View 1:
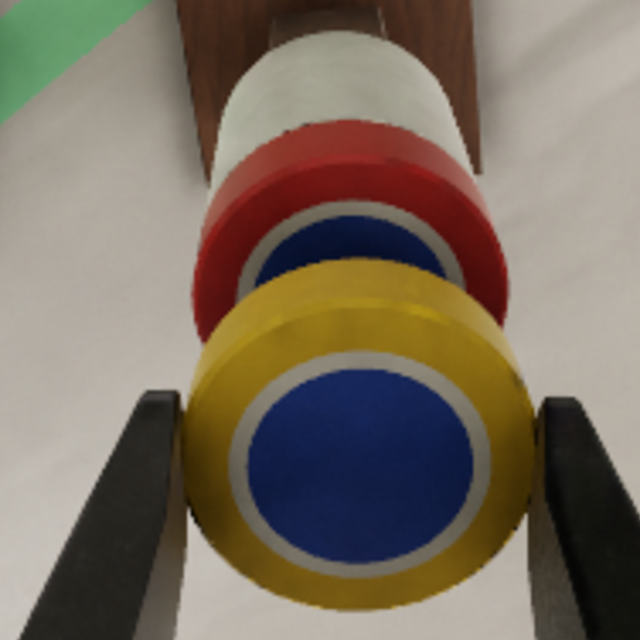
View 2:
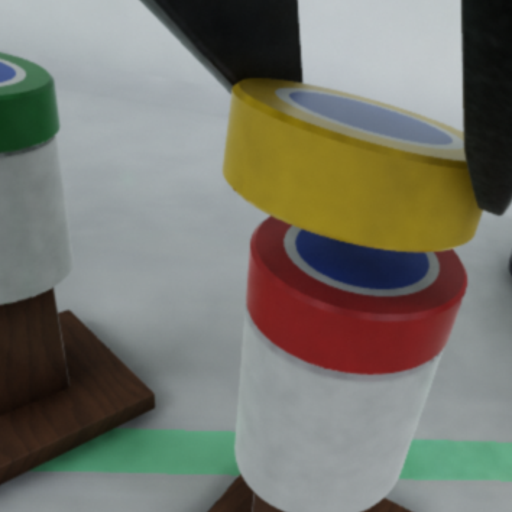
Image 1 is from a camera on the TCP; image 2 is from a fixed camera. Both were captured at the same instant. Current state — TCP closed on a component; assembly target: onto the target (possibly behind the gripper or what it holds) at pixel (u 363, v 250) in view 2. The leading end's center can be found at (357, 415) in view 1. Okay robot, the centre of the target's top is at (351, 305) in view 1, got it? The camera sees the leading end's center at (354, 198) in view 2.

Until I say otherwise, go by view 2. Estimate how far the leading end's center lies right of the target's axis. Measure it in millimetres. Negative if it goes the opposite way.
-3.4
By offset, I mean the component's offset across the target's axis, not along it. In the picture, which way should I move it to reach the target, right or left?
right
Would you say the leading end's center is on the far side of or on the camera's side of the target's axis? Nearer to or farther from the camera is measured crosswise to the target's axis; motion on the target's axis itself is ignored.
camera's side
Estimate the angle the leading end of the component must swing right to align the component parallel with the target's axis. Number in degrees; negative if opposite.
+2
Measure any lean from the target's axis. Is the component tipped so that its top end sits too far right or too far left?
right
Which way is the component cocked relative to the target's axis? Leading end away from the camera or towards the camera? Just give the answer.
towards
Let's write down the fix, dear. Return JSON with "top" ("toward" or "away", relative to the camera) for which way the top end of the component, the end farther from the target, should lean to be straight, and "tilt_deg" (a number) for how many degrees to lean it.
{"top": "toward", "tilt_deg": 7}
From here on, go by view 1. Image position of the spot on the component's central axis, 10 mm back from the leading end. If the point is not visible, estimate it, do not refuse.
(359, 457)
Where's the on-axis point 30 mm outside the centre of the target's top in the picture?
(363, 451)
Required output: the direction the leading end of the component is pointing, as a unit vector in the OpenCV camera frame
[-0.04, -0.41, 0.91]
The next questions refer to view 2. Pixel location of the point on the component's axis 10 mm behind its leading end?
(368, 136)
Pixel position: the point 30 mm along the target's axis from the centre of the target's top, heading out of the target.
(399, 84)
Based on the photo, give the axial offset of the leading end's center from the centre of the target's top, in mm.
12.8 mm
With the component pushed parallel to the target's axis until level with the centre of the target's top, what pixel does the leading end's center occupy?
(341, 265)
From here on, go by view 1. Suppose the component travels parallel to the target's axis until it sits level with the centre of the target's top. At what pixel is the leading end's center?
(352, 357)
